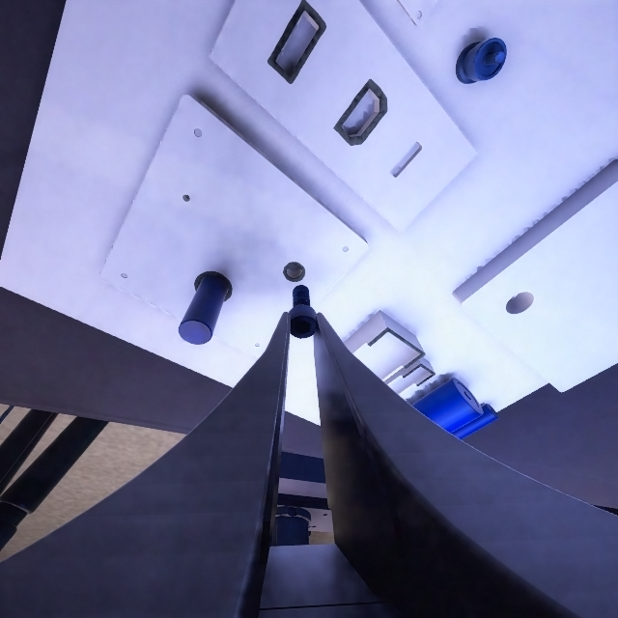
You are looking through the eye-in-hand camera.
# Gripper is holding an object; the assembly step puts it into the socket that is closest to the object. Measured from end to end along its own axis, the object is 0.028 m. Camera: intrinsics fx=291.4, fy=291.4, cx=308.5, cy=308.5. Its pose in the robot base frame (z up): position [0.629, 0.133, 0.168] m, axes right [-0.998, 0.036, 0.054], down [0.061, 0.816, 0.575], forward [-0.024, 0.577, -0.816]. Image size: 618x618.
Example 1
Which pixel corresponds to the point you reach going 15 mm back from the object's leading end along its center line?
[301, 309]

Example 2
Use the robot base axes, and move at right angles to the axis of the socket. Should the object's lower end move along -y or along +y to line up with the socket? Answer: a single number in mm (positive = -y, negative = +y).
-5.7

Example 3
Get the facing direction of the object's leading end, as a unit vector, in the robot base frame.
[0.00, -0.01, -1.00]

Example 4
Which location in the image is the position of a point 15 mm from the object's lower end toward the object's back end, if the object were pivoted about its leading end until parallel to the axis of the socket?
[301, 308]

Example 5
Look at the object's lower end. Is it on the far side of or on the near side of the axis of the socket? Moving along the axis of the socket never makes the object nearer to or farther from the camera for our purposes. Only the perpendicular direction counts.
near side

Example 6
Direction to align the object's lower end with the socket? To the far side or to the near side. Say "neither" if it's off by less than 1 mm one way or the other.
far side

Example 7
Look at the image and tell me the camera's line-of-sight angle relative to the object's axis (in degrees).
32.4

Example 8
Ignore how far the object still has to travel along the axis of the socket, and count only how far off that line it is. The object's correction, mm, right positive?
-3.1 mm

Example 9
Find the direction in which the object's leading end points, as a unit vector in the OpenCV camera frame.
[-0.05, -0.59, 0.81]

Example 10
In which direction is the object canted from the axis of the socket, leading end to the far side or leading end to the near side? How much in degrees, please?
0.8 deg to the near side

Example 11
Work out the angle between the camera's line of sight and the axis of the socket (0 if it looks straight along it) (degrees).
27.9

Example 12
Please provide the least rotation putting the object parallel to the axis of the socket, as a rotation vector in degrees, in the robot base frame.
[1, 0, 0]

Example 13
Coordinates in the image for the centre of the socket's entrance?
[294, 272]

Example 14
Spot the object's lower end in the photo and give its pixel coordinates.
[300, 291]

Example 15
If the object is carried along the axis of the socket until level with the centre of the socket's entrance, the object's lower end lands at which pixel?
[299, 263]

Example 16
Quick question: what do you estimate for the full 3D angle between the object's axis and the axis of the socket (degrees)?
0.8
